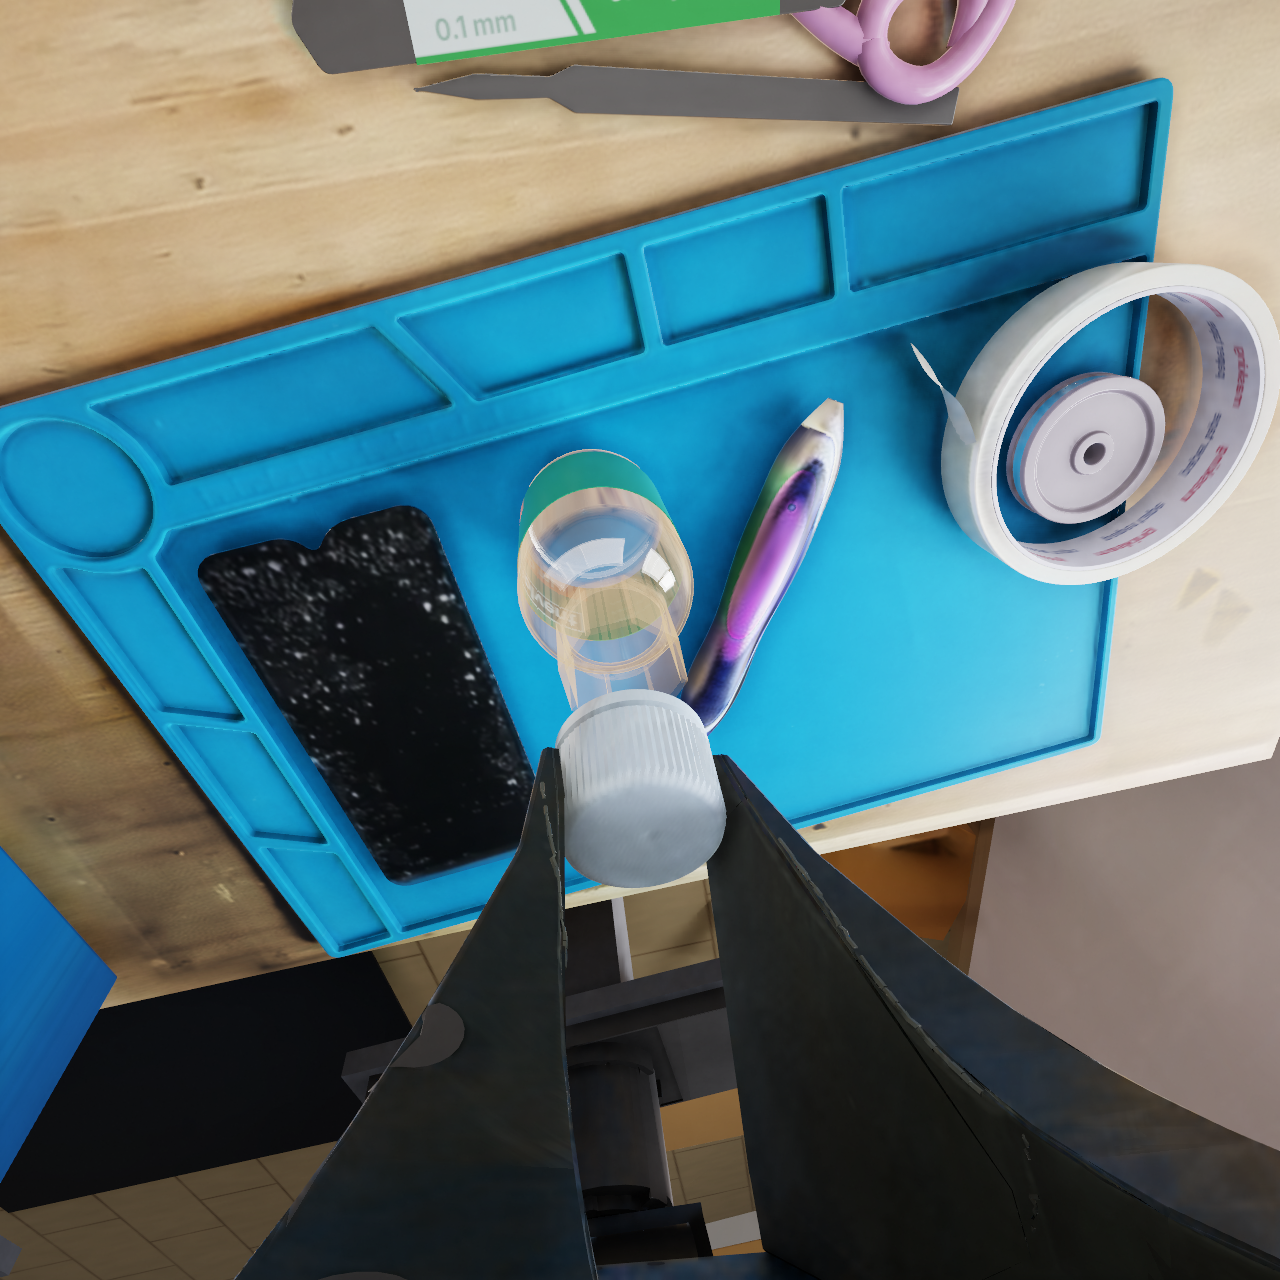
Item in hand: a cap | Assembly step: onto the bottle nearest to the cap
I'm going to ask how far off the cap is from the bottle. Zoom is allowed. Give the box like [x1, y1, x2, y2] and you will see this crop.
[370, 500, 770, 900]
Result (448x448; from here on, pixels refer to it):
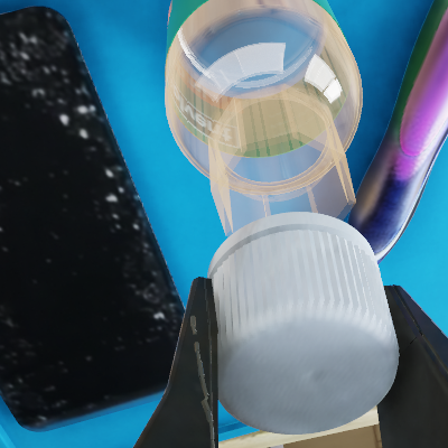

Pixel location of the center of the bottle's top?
(284, 196)

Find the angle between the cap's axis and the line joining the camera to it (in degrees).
43.6°

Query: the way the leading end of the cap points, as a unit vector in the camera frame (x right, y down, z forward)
[-0.11, -0.56, 0.82]

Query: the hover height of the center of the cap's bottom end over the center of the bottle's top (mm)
4.0 mm

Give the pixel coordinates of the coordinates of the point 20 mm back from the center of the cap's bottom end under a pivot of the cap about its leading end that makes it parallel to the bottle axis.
(306, 354)

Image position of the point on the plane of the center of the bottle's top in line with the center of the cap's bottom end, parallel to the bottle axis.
(290, 265)

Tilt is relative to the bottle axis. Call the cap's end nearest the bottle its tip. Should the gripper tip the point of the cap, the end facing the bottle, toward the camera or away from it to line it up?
Away from it

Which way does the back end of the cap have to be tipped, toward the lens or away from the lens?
Toward the lens

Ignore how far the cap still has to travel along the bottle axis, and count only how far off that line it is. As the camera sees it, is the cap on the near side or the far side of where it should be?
the far side

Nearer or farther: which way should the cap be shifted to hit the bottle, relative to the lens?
Nearer

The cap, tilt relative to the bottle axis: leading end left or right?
Right

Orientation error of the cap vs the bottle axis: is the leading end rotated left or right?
Right
